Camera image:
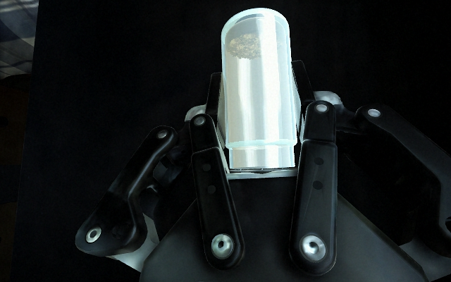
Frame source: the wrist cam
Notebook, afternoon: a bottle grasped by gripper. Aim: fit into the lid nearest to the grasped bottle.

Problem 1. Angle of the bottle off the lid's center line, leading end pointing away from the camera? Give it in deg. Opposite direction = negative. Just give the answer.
2
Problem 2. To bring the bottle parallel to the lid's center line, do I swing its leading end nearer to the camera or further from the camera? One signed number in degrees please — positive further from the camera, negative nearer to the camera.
-2
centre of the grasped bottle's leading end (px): (261, 167)
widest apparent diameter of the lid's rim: 70 px
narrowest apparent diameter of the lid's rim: 2 px
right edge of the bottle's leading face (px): (294, 166)
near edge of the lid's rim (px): (265, 169)
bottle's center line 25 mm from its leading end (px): (259, 126)
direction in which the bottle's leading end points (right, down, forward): [0.04, 0.99, -0.09]
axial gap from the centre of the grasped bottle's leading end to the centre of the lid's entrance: 1.1 mm
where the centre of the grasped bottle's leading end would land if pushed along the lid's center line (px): (261, 169)
